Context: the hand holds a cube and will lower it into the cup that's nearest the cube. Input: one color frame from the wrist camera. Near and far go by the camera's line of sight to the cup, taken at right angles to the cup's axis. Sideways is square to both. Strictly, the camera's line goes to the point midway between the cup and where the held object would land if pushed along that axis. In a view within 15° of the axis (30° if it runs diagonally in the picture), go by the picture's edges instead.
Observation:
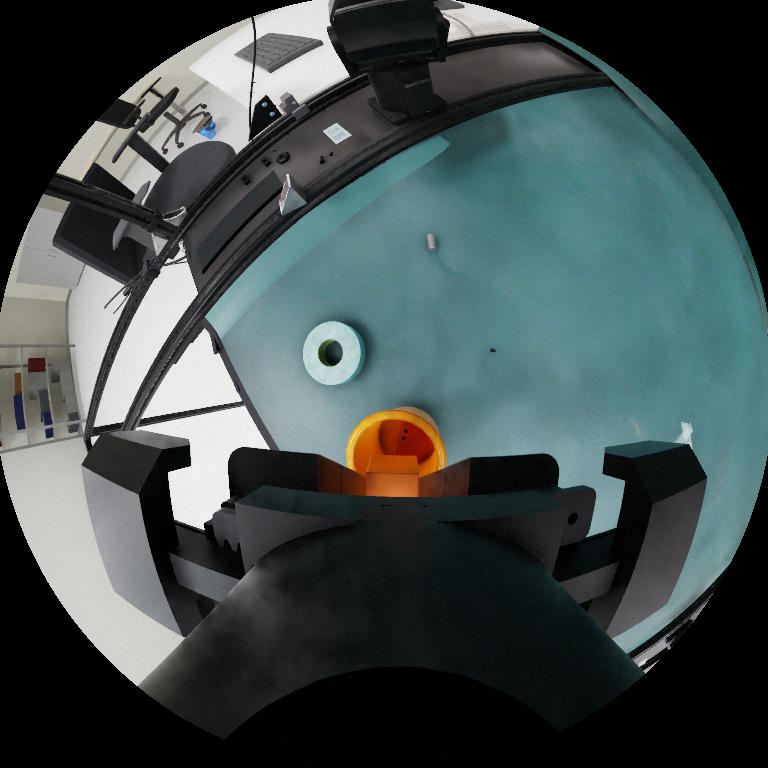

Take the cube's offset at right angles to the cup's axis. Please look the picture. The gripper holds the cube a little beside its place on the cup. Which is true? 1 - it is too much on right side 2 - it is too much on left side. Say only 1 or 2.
1
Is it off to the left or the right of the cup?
right
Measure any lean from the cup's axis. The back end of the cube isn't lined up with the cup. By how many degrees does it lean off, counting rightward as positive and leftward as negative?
+9°
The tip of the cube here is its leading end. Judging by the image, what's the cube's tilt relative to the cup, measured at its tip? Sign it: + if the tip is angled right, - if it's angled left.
-9°
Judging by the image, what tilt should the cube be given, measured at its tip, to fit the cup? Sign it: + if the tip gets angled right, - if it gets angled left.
9°
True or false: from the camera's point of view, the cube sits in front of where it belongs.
False
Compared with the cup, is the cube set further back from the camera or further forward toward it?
Further back
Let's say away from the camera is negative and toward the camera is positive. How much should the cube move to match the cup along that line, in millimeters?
+6.9 mm
